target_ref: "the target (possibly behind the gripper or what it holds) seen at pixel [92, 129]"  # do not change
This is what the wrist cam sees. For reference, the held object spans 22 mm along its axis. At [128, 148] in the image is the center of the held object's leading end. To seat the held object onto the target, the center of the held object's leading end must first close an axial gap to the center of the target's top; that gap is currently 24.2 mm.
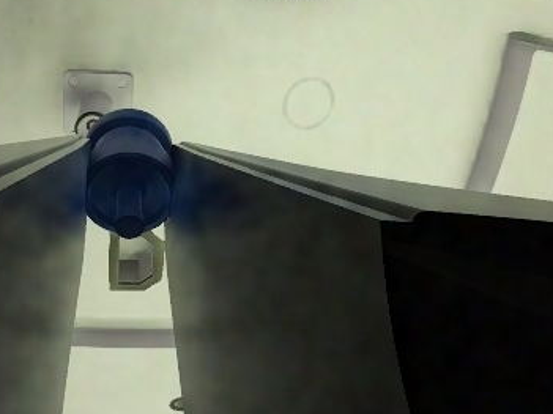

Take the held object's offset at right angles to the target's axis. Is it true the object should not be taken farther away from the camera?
No
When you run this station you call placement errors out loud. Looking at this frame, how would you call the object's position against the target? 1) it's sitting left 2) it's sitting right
2
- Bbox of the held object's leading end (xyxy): [84, 107, 172, 185]
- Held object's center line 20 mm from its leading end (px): [129, 216]
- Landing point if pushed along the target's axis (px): [128, 99]
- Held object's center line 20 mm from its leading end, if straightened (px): [128, 216]
